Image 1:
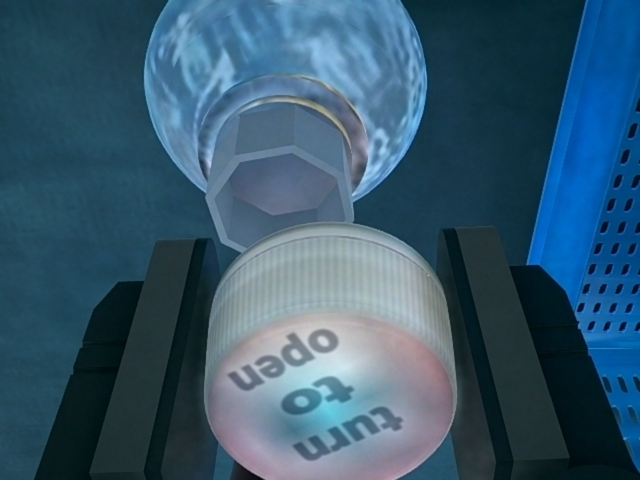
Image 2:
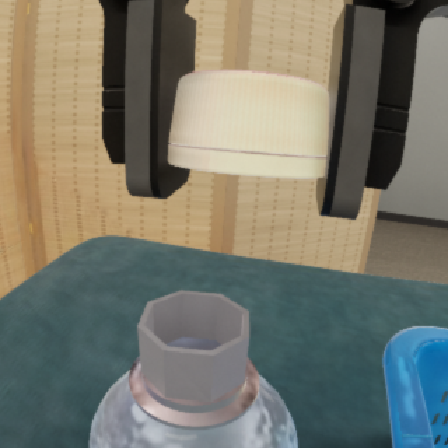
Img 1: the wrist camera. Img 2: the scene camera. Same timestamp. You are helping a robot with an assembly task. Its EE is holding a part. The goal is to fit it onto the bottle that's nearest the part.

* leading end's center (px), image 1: (329, 321)
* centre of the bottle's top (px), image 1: (280, 209)
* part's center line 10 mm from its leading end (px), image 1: (330, 372)
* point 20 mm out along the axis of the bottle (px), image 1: (276, 286)
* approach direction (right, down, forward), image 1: [-0.01, -0.61, 0.79]
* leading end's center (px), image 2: (247, 167)
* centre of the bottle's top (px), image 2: (195, 318)
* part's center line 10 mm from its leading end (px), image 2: (251, 116)
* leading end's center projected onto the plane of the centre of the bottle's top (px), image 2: (234, 312)
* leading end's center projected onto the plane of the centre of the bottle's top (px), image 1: (325, 181)
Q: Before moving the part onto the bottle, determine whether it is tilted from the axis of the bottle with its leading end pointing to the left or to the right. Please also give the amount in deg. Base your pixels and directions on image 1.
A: 1° right
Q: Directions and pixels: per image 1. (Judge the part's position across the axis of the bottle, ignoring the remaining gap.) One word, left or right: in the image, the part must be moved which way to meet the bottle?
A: left
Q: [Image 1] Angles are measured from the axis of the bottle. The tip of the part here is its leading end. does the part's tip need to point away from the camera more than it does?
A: no
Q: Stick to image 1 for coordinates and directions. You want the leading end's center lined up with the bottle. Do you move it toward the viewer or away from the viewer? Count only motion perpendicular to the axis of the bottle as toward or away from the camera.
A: away
